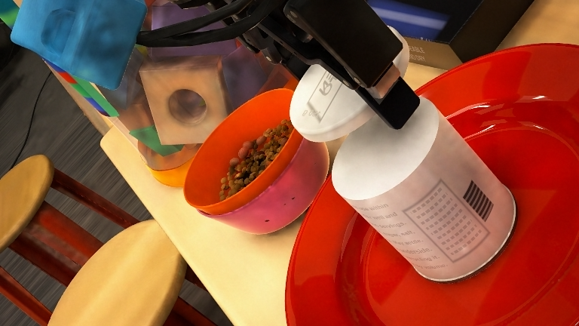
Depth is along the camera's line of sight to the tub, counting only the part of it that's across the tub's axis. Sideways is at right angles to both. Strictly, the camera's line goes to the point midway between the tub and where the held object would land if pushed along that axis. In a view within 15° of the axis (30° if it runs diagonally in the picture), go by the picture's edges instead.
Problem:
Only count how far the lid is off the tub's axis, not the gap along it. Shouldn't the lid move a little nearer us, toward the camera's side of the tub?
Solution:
Yes
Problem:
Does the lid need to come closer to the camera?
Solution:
Yes.
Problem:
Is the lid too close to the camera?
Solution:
No.
